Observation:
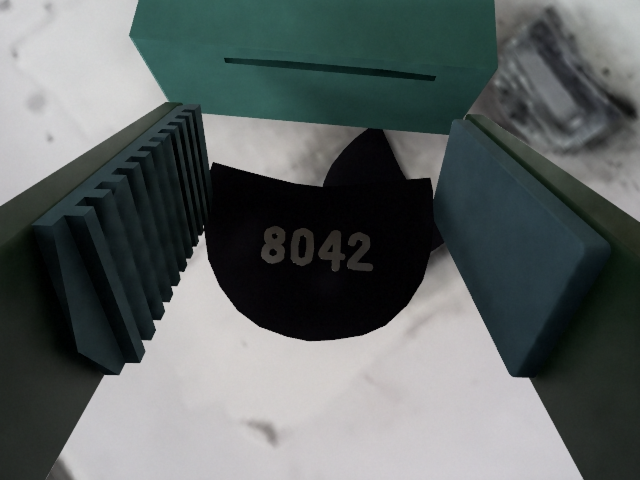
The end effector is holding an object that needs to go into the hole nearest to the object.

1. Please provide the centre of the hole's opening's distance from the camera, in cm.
10.3 cm
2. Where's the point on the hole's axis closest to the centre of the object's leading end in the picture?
(321, 165)
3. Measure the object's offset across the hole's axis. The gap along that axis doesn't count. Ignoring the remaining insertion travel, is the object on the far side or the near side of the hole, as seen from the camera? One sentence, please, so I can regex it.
It is on the far side.
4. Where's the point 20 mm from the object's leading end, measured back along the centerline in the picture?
(315, 248)
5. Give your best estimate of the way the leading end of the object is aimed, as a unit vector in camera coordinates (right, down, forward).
[0.08, -0.96, 0.28]
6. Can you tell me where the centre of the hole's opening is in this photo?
(330, 68)
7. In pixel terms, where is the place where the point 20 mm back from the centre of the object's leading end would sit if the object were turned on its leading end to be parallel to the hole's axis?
(315, 249)
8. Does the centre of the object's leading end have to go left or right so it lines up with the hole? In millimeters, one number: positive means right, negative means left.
0
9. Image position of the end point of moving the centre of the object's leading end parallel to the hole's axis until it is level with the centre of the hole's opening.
(330, 73)
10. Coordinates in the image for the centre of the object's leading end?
(322, 169)
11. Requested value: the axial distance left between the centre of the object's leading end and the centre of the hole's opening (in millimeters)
27 mm
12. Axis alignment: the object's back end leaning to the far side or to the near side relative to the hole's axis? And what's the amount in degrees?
Near side, 1°
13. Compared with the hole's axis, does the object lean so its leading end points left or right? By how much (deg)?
0°
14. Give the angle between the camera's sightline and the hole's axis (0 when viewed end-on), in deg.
49°
